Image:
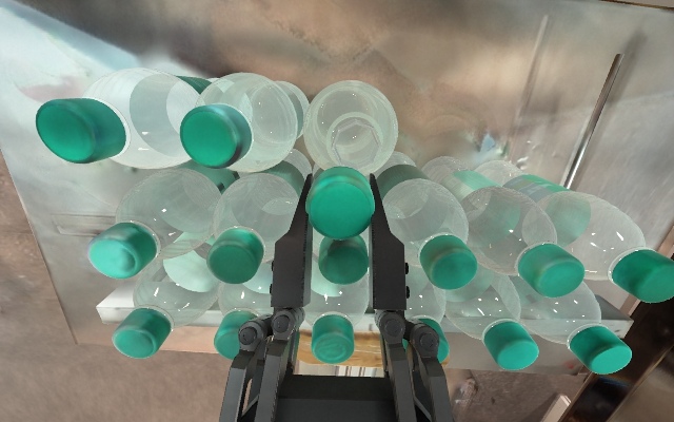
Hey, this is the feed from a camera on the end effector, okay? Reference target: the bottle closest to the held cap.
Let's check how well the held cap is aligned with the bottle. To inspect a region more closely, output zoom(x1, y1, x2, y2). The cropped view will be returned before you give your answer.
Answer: zoom(270, 80, 460, 270)
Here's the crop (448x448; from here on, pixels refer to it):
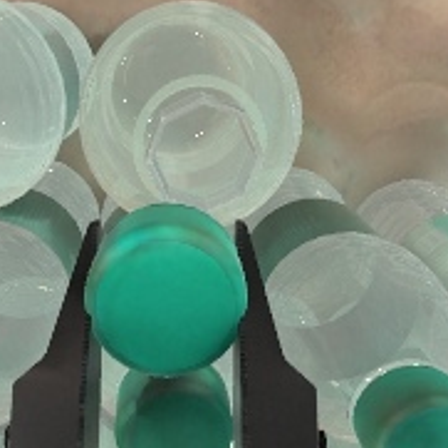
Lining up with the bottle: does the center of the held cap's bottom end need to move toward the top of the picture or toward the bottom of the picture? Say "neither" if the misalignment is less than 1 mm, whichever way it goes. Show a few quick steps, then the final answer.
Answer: Leading end at (167, 275), bottle at (205, 159)
Gap along the axis ≈ 13.0 mm
Pushed straight on, it lands at (166, 255)
Its miss has a component of 95.8 px toward the bottom of the picture
Scale that way ≈ 4.46 px/mm
Offset = 95.8 / 4.46 = 21.5 mm
Answer: Up
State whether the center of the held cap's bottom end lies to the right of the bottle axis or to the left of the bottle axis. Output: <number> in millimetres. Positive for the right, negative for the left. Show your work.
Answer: Leading end at (167, 275), bottle at (205, 159)
Gap along the axis ≈ 13.0 mm
Pushed straight on, it lands at (166, 255)
Its miss has a component of 37.0 px to the left
Scale that way ≈ 4.52 px/mm
Offset = 37.0 / 4.52 = 8.2 mm
Answer: -8.2
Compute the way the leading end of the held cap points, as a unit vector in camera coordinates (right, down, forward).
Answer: [0.04, -0.39, 0.92]
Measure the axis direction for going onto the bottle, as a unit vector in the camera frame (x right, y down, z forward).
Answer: [-0.01, -0.39, 0.92]
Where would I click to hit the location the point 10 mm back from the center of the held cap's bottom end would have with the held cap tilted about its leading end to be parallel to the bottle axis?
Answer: (169, 293)
